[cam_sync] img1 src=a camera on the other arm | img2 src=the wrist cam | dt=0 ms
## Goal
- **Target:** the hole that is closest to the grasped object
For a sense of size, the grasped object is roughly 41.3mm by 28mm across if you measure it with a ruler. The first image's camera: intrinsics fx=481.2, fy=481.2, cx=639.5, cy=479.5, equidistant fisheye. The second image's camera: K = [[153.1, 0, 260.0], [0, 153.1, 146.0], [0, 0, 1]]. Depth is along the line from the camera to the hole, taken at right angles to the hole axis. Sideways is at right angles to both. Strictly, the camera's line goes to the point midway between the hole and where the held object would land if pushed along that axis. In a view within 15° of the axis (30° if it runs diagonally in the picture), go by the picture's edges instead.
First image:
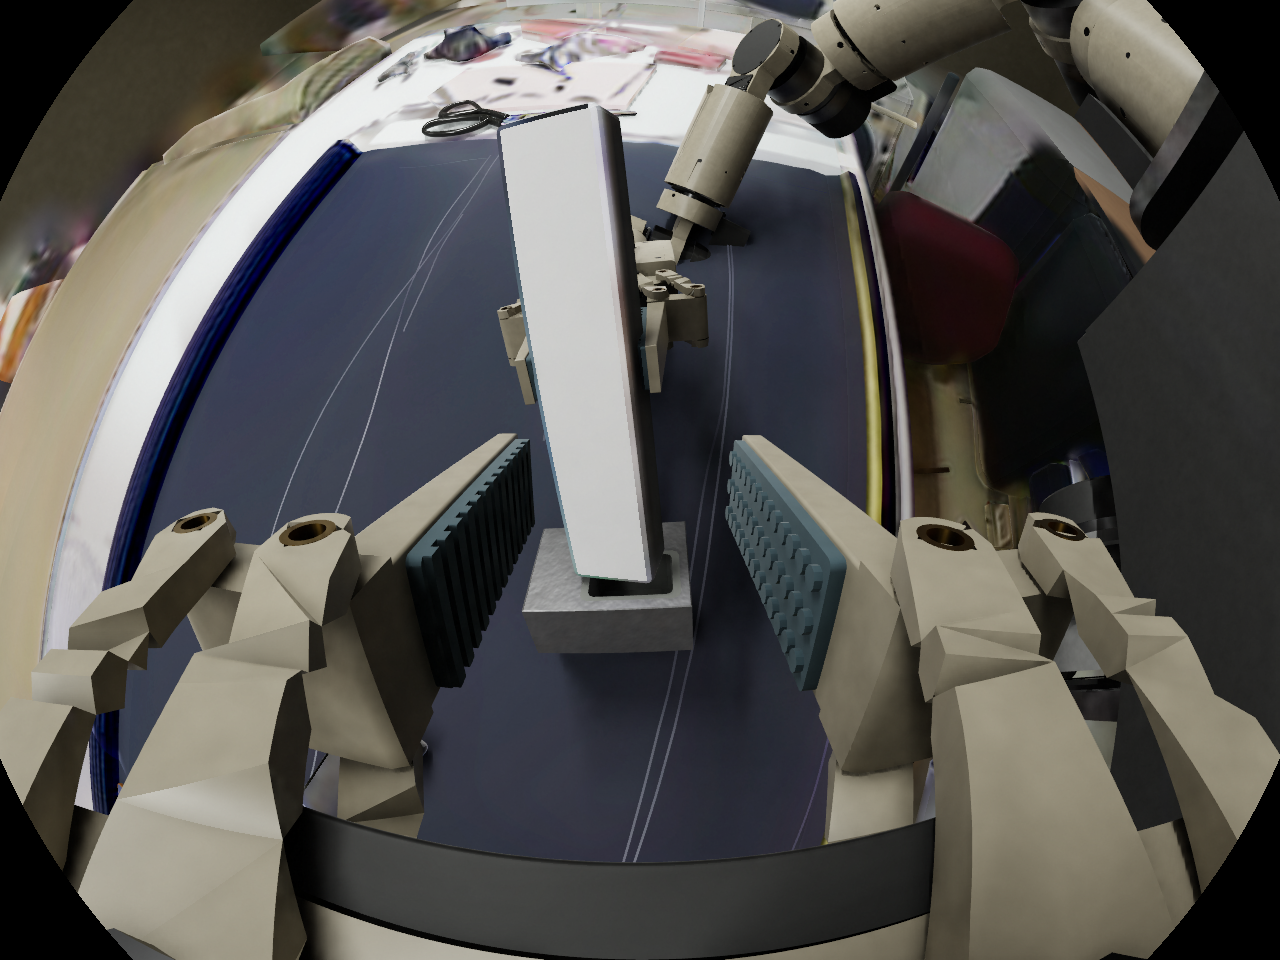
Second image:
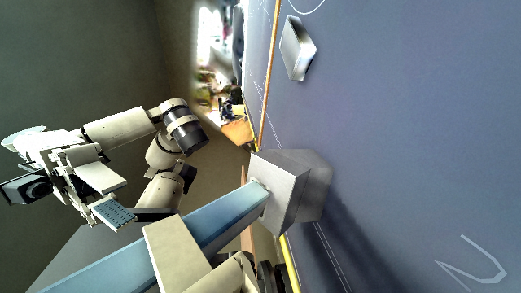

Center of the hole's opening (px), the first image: (630, 574)
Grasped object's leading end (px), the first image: (620, 564)
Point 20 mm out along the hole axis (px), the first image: (626, 545)
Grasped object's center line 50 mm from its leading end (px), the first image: (607, 478)
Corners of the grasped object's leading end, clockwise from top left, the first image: (593, 545), (664, 551), (652, 585), (575, 577)
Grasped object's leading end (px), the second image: (257, 198)
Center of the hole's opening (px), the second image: (256, 198)
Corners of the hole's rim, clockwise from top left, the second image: (251, 178), (268, 190), (262, 218), (246, 205)
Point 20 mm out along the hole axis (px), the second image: (245, 205)
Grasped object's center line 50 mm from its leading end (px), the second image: (225, 219)
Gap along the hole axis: 4.2 mm
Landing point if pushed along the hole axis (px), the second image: (259, 196)
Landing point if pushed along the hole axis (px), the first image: (621, 570)

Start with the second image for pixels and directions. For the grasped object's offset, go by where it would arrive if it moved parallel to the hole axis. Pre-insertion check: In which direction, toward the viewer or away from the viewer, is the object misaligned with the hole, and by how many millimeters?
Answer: Toward the viewer, 6.1 mm

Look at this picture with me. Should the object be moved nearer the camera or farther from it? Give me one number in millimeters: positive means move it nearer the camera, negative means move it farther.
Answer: -6.1 mm

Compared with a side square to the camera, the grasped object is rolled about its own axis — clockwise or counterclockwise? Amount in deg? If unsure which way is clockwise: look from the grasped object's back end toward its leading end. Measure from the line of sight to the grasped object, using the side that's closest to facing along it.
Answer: Counterclockwise, 21°

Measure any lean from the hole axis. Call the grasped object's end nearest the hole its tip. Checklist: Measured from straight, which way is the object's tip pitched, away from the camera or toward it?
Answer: The tip is pitched 4° away from the camera.

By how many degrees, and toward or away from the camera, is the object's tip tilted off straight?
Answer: 4 degrees, away from the camera.

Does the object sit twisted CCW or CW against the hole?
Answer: It sits twisted 13° CW.

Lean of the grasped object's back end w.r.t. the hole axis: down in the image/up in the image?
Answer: Down

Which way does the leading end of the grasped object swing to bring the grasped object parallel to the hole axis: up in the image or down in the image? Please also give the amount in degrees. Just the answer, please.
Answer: Down, 3°

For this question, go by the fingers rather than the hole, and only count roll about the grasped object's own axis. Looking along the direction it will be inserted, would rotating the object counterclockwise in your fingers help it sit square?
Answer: Yes

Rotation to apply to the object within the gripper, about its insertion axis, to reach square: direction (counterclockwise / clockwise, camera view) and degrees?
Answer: counterclockwise, 12°
